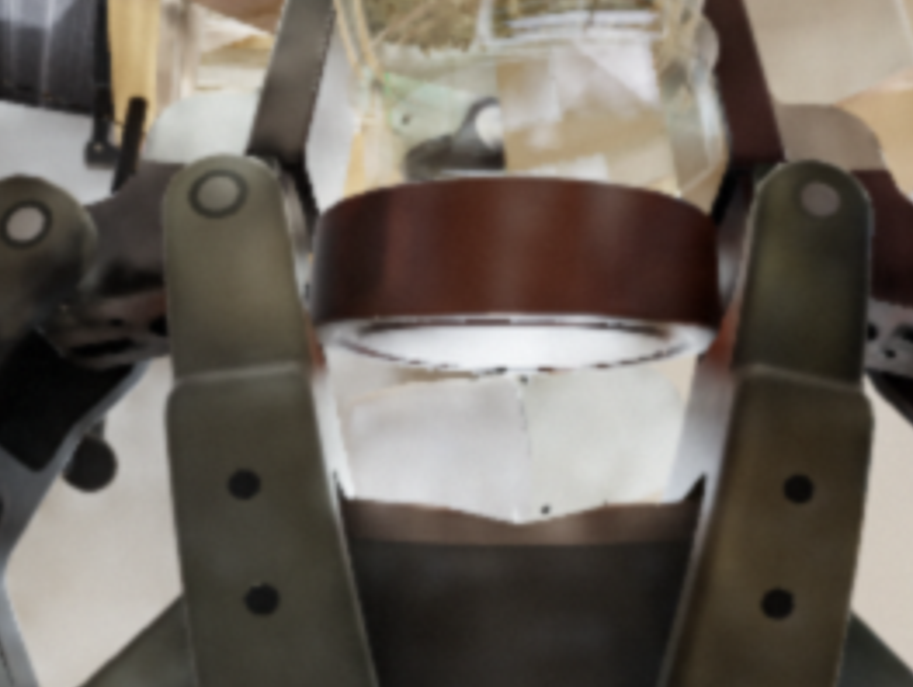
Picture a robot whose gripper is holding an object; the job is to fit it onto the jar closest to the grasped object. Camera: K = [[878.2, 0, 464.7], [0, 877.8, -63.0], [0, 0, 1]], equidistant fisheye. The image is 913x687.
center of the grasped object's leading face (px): (515, 239)
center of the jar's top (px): (547, 186)
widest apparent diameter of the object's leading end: 399 px
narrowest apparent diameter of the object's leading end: 109 px
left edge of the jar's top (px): (369, 206)
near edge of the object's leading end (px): (502, 172)
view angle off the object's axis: 75 degrees
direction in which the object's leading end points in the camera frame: [0.04, -0.82, 0.57]
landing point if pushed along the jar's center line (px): (511, 207)
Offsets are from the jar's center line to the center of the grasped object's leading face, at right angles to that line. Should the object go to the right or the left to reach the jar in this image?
The right
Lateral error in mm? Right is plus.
-4 mm
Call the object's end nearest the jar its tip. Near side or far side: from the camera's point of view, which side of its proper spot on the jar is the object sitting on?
Far side
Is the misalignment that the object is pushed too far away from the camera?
Yes
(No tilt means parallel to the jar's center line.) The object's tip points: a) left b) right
b
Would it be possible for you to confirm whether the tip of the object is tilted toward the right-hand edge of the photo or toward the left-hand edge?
It is tilted toward the right-hand edge.
